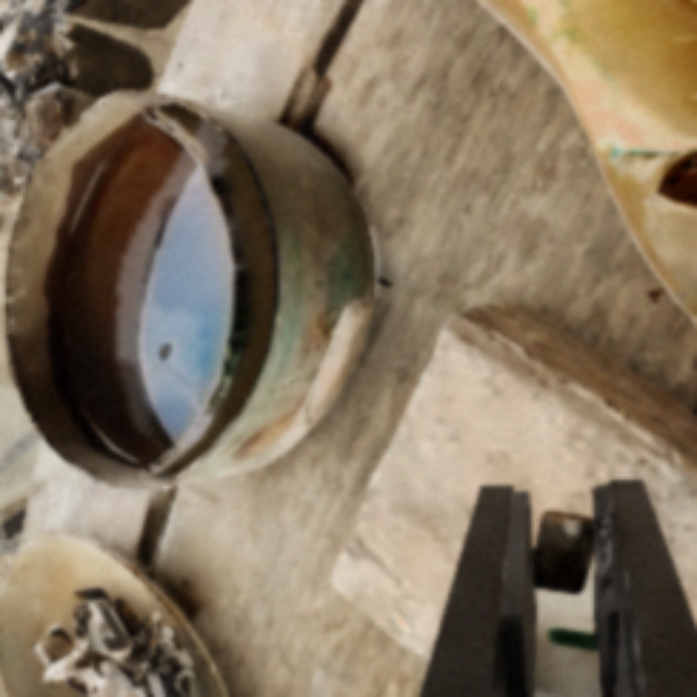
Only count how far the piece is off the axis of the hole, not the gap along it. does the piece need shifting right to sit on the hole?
yes
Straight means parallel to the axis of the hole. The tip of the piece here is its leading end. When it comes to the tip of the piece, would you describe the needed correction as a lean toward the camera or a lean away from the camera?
Toward
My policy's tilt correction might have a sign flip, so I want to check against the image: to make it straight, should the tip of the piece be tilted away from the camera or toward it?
The tip should be tilted toward the camera.
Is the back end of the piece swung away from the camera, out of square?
No
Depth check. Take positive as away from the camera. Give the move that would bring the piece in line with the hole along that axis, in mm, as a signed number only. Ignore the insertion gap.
+2
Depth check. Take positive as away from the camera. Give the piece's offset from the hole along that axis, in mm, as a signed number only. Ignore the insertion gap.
-2
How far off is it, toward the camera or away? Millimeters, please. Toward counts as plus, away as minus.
+2 mm
